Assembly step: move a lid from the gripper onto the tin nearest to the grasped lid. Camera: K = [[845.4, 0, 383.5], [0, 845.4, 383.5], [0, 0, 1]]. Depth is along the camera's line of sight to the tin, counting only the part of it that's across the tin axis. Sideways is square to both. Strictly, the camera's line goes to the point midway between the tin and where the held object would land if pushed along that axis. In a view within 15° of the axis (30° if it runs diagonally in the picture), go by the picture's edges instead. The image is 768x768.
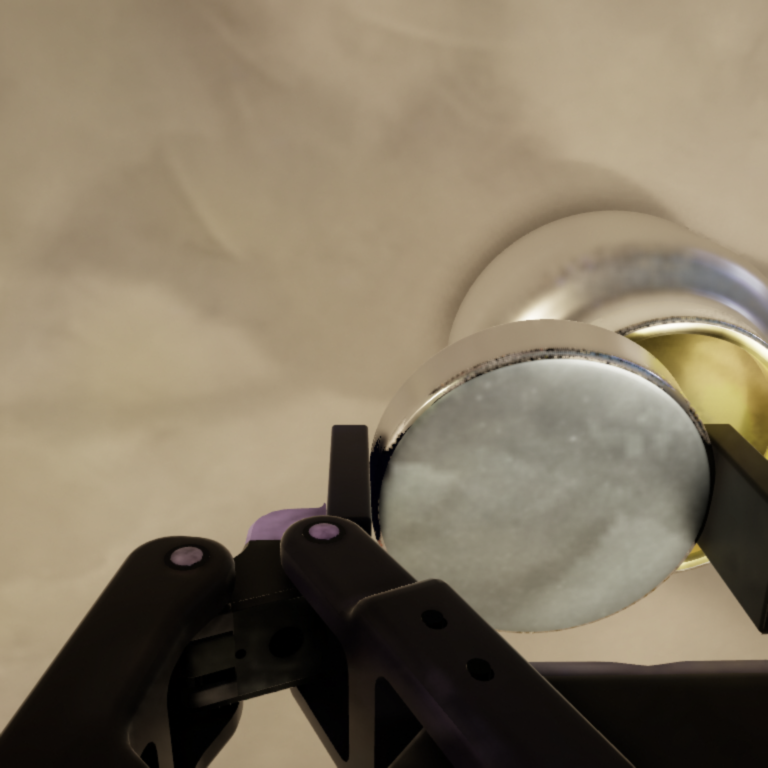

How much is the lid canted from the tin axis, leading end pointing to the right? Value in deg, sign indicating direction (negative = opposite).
+3

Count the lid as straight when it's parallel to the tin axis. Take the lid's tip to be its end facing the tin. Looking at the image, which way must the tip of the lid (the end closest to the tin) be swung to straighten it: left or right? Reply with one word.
left

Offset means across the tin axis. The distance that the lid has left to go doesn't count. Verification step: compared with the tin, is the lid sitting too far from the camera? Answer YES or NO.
NO

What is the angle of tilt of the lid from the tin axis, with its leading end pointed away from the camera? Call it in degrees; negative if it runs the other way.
-5

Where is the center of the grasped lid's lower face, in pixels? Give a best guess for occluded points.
(530, 466)

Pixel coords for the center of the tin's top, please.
(667, 455)

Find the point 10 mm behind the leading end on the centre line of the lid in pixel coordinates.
(540, 496)

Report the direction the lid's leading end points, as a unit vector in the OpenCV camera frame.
[-0.02, -0.46, 0.89]

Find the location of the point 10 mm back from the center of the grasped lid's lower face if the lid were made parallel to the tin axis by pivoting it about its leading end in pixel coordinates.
(540, 491)

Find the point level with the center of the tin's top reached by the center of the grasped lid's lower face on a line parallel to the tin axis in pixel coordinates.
(525, 453)

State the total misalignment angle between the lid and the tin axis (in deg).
6°
